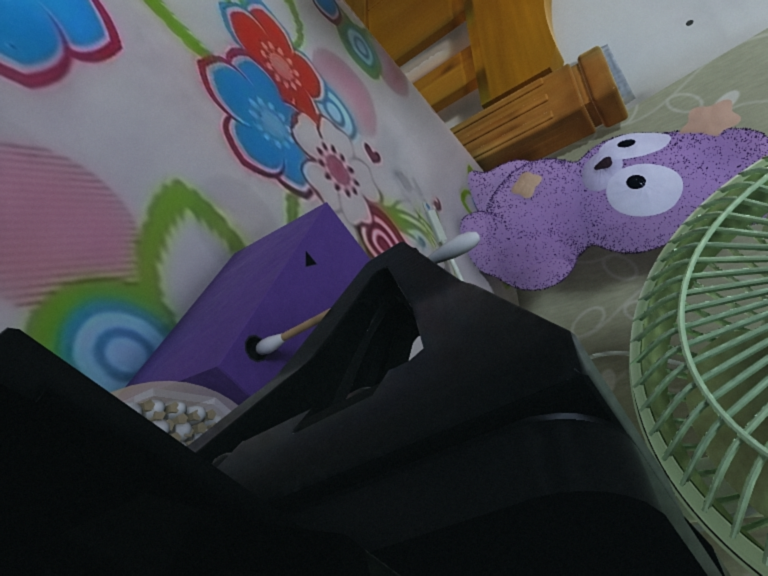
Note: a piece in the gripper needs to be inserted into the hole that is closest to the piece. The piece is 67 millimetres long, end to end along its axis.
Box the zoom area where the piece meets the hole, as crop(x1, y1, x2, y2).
crop(230, 280, 360, 410)
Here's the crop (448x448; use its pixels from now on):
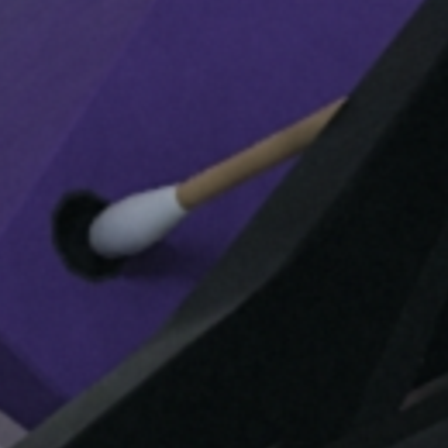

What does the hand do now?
Tilt the piece's rear end 5 degrees toward the bottom of the picture and 6 degrees to the near side, pivoting on its leading end. Then slide it straight in.

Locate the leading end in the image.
(95,244)

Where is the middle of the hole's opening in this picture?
(89,236)

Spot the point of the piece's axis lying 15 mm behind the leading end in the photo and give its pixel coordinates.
(237,170)

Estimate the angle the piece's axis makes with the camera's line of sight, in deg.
49

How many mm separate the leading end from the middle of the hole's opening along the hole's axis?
0 mm

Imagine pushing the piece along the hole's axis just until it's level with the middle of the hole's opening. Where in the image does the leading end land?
(91,245)
